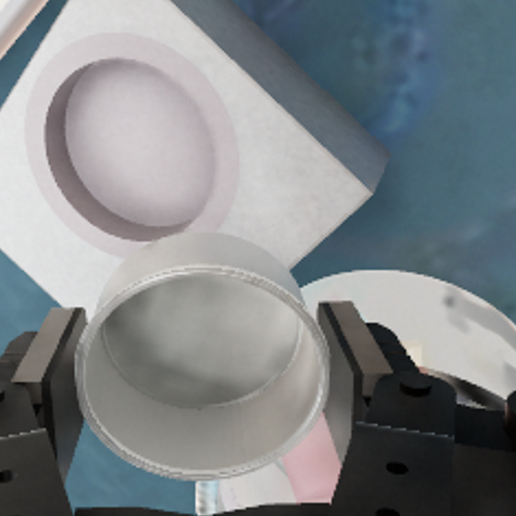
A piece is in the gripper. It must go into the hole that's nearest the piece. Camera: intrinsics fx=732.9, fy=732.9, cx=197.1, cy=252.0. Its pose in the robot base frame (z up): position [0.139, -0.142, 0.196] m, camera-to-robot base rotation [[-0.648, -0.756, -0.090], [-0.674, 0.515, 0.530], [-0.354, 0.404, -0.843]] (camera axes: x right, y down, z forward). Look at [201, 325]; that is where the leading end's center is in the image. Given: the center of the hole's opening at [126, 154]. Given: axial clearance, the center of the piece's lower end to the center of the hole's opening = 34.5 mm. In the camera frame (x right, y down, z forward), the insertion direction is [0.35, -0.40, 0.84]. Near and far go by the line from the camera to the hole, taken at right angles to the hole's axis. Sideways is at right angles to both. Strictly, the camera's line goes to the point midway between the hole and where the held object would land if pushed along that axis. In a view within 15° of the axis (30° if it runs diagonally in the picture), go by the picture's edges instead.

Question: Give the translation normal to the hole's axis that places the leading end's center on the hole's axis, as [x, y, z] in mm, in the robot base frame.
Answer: [41.6, 6.7, 0.0]

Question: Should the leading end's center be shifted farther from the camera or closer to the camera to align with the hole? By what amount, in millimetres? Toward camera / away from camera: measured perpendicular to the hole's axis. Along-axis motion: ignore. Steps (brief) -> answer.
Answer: Leading end at [201, 325], hole at [126, 154]
Gap along the axis ≈ 34.5 mm
Pushed straight in, it lands at [247, 261]
Its miss has a component of 12.7 px closer to the camera
Scale that way ≈ 3.28 px/mm
Offset = 12.7 / 3.28 = 3.9 mm
Answer: 3.9 mm farther

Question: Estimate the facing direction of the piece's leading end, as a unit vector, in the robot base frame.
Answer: [0.25, 0.26, -0.93]

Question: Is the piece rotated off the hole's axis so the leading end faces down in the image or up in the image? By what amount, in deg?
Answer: 15° up

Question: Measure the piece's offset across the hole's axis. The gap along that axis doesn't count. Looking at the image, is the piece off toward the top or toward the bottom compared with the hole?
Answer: It's off toward the bottom of the image.

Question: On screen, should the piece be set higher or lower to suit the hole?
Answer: higher

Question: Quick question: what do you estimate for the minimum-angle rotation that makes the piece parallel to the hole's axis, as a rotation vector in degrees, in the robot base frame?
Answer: [-15, 15, 0]

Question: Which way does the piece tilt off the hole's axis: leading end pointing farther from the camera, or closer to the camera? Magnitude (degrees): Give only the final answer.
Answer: 15° farther

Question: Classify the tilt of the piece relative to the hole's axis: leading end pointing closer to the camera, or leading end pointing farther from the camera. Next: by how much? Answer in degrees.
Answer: 15° farther

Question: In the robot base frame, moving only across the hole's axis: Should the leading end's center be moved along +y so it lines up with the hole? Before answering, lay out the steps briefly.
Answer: Move down in the image ≈ -42.0 mm, along [-1.00, -0.07, 0.00]
Move farther from the camera ≈ 3.9 mm, along [-0.07, 1.00, 0.00]
y: -42.0 × -0.07 + 3.9 × 1.0 = 6.8 mm
Answer: Yes

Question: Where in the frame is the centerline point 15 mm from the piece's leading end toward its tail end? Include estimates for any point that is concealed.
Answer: [202, 363]

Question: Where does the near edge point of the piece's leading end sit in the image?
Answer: [272, 252]

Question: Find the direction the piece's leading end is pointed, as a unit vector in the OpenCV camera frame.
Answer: [-0.01, -0.43, 0.90]

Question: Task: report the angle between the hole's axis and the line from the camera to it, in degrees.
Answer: 32

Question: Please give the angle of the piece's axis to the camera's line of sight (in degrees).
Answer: 31
